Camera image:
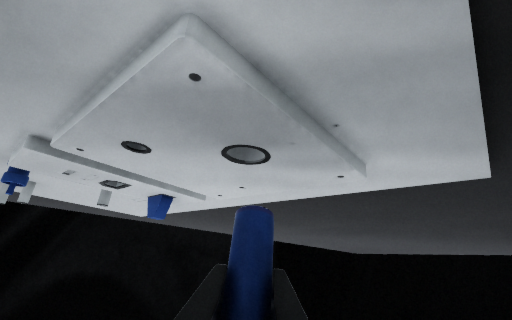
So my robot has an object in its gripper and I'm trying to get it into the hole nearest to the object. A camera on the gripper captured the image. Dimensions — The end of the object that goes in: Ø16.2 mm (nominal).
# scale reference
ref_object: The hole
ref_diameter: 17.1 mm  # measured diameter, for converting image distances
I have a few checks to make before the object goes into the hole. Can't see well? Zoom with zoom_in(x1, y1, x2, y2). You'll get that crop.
zoom_in(150, 50, 420, 320)
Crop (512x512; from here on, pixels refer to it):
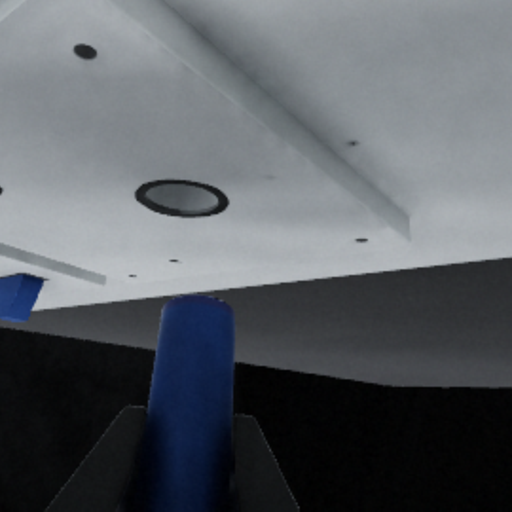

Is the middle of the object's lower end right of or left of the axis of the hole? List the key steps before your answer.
Leading end at (199, 312), hole at (182, 199)
Gap along the axis ≈ 25.1 mm
Pushed straight in, it lands at (207, 206)
Its miss has a component of 26.4 px right
Scale that way ≈ 4.26 px/mm
Offset = 26.4 / 4.26 = 6.2 mm
So: Right

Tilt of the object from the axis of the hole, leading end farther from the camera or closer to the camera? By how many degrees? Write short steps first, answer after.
If it were straight, the object would be seen about 80° from end-on
It's seen about 61° from end-on
Its back end leans 80 - 61 = 19° closer to the camera, so its leading end points farther from the camera
So: 19° farther

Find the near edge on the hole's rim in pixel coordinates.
(182, 184)

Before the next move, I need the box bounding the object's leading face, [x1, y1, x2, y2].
[162, 293, 235, 330]

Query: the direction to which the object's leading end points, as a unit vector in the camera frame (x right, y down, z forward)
[0.08, -0.75, 0.66]

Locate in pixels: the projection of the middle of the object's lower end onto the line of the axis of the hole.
(170, 307)

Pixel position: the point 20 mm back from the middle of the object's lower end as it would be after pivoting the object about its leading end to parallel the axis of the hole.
(190, 410)

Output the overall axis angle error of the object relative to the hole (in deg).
19
